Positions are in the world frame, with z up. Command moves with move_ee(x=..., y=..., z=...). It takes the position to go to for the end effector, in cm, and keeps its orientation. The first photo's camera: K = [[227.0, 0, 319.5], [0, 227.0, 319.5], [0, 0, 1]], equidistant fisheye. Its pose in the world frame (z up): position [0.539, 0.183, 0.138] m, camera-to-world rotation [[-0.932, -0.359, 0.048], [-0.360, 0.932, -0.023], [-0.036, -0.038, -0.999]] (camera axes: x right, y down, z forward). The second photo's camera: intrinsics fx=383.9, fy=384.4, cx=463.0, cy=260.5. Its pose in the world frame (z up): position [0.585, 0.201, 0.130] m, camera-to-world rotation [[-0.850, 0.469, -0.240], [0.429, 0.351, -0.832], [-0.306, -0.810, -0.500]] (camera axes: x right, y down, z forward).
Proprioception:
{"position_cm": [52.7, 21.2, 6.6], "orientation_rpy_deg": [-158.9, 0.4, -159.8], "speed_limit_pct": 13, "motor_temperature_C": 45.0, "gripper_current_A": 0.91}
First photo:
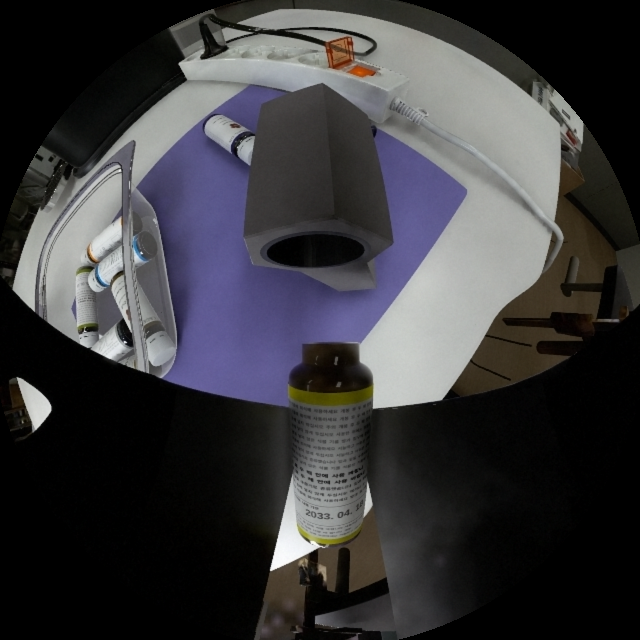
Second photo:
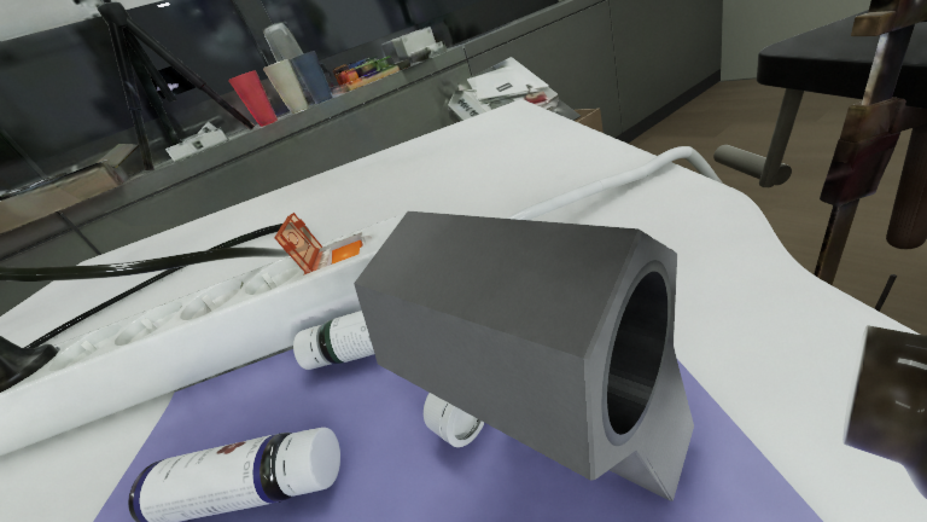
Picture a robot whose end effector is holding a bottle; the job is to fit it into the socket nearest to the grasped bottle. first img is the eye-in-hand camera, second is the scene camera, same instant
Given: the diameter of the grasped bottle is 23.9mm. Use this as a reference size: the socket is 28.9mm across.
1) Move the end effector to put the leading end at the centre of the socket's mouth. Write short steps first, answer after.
Now at [52.7, 21.2, 6.6]
Move by [1.3, -2.3, -0.2]
x: 52.7 + 1.3 = 54.0
y: 21.2 - 2.3 = 18.9
z: 6.6 - 0.2 = 6.4
Final answer: move_ee(x=54.0, y=18.9, z=6.4)
